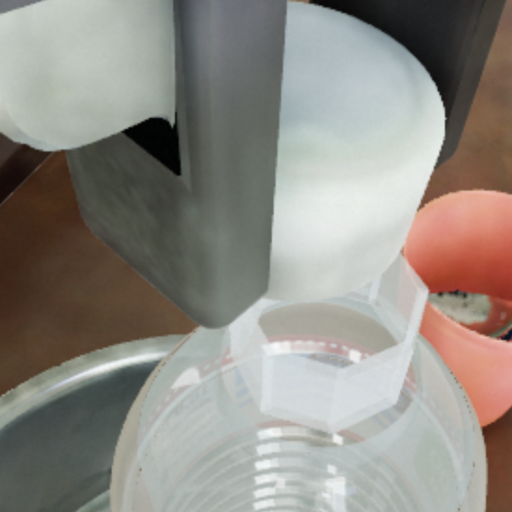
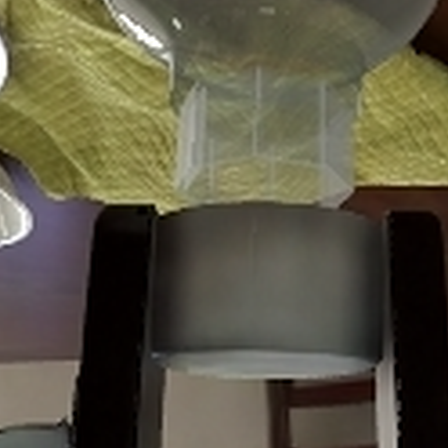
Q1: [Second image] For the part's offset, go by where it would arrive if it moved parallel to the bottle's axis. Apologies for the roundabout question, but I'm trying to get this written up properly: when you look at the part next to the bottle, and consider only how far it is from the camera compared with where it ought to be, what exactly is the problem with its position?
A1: It's too close to the camera

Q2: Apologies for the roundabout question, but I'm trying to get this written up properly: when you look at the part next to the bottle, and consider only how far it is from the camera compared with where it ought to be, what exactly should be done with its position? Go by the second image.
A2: Move it farther from the camera

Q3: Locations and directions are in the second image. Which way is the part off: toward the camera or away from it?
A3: Toward the camera, 9 mm.

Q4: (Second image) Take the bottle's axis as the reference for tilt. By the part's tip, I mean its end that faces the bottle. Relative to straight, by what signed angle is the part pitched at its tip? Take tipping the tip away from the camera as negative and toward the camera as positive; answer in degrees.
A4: +6°

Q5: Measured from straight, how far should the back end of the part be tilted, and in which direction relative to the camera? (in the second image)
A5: 6°, toward the camera

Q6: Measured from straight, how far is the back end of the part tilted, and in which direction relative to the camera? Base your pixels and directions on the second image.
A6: 6°, away from the camera
